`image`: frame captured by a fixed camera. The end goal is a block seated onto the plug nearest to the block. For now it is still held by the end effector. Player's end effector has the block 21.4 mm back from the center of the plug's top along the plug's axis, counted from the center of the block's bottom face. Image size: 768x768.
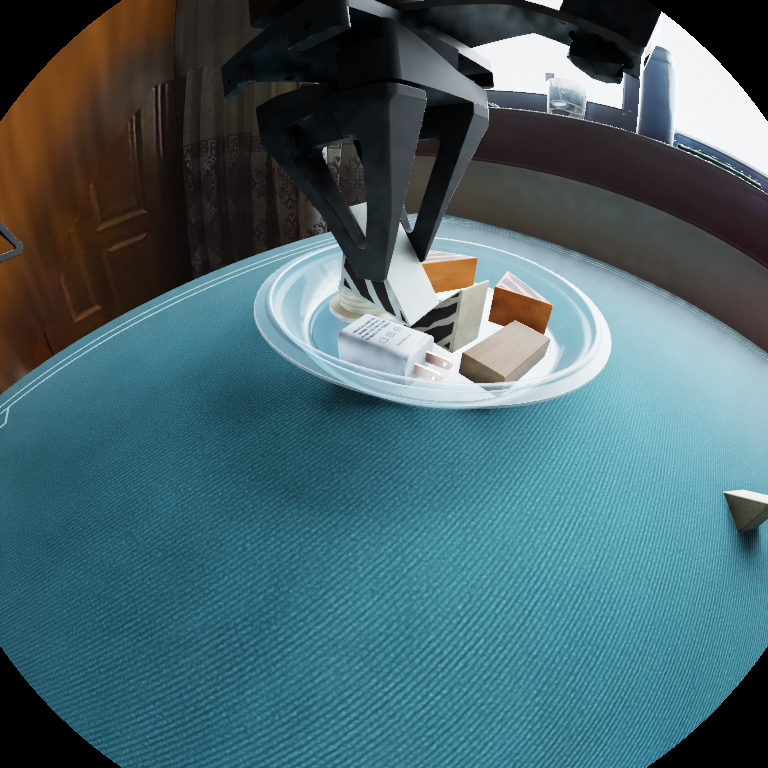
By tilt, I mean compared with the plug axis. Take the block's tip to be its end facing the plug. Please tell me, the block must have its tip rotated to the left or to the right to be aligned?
To the right.
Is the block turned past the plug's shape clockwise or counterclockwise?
clockwise
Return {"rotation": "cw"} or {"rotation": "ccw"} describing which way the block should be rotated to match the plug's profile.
{"rotation": "ccw"}
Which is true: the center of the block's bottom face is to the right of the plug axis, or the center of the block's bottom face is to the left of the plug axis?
right
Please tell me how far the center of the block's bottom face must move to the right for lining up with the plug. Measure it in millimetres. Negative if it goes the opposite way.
-2
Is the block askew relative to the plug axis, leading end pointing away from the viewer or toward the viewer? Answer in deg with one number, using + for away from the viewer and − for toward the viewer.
10
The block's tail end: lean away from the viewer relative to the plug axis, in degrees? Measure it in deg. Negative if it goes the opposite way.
-10
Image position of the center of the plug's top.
[385, 332]
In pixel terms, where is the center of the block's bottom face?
[389, 294]
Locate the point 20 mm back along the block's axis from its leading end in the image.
[397, 259]
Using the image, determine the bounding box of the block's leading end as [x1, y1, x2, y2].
[339, 268, 439, 328]
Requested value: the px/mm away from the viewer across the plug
1.0
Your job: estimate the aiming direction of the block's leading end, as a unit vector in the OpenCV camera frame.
[-0.16, 0.63, 0.76]
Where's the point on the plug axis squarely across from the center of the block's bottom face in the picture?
[386, 295]
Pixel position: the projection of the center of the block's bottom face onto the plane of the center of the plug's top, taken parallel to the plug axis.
[389, 332]
